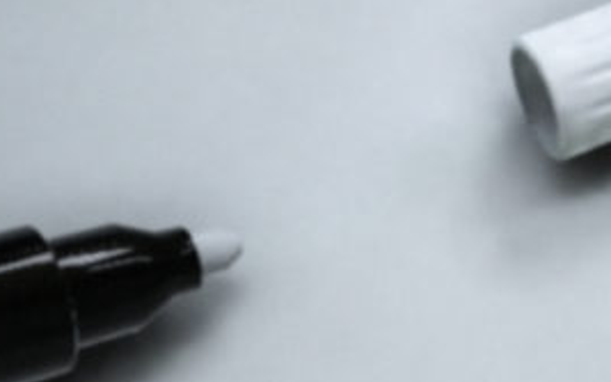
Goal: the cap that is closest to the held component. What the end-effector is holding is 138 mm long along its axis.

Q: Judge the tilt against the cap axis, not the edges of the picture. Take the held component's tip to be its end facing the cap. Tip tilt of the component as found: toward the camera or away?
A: As found, the tip is tilted 10° away from the camera.
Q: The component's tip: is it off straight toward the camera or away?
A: Away, by 10°.
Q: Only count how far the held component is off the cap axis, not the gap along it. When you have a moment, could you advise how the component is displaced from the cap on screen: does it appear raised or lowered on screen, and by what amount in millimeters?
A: Lowered, 3 mm
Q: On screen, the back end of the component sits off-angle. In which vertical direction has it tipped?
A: Up
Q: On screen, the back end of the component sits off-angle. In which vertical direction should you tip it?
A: Down
